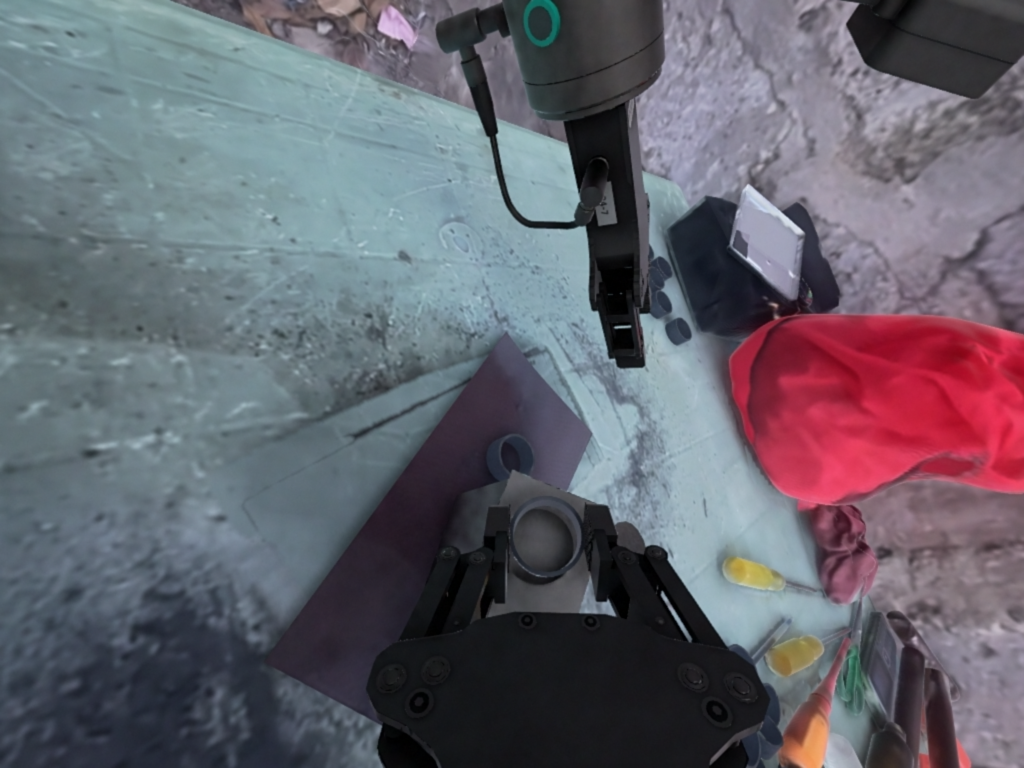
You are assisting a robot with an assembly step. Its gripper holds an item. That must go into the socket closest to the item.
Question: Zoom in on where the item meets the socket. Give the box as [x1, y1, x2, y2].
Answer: [470, 470, 620, 620]
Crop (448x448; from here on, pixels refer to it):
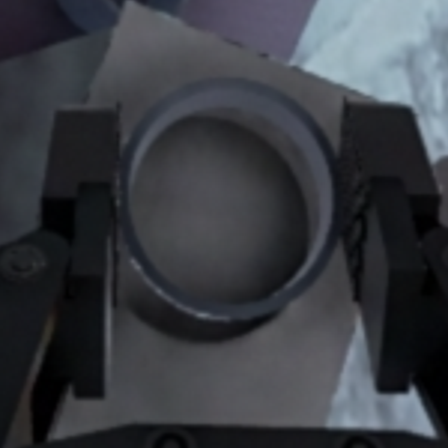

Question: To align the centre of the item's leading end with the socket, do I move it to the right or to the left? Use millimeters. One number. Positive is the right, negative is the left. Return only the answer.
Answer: -3

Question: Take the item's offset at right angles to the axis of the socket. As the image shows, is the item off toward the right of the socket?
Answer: Yes
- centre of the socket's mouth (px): (204, 221)
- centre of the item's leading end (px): (225, 203)
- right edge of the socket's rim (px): (315, 220)
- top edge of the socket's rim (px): (201, 106)
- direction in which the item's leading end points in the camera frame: [0.03, 0.42, 0.91]

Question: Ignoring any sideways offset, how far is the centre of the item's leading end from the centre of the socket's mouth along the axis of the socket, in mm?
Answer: Hard to tell when looking along the axis: about 0 to 16 mm. A side view would settle it.
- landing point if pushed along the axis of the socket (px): (221, 210)
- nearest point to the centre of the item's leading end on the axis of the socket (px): (206, 214)
